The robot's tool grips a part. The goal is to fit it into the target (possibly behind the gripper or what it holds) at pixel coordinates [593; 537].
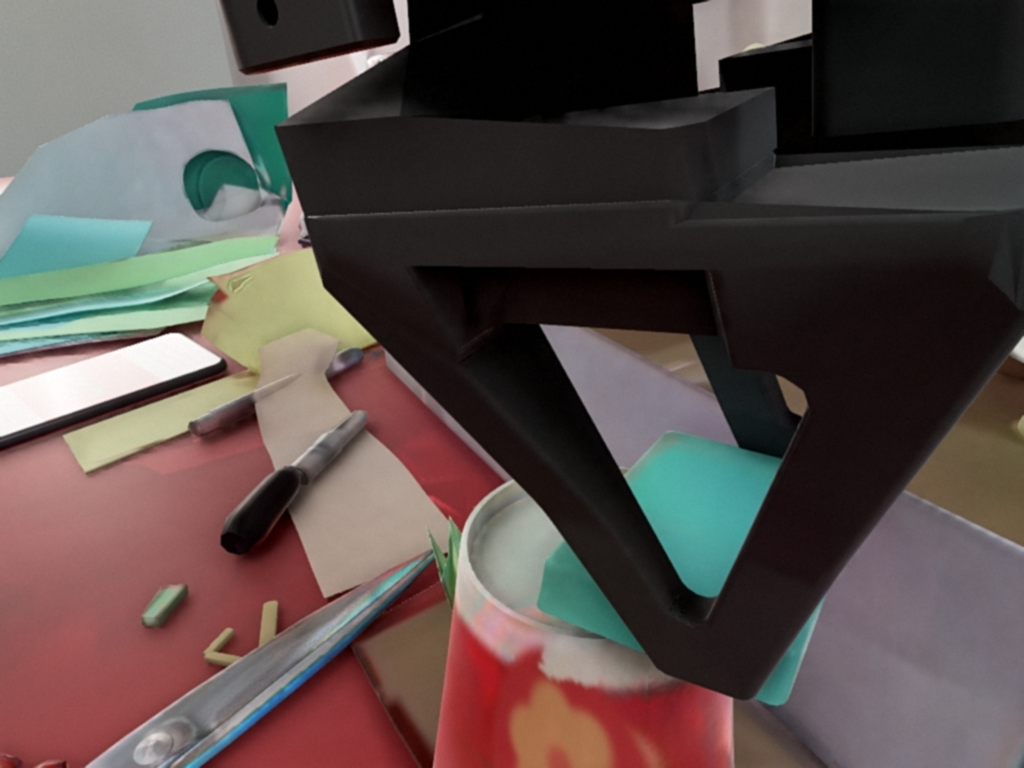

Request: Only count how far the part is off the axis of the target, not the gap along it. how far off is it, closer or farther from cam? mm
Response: closer, 11 mm

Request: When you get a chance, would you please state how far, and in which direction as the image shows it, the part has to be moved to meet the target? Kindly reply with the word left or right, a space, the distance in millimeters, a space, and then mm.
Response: left 19 mm

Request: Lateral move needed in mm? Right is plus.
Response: -19 mm

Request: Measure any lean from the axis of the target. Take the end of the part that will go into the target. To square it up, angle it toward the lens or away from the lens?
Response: Toward the lens

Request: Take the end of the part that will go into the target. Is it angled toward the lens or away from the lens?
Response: Away from the lens
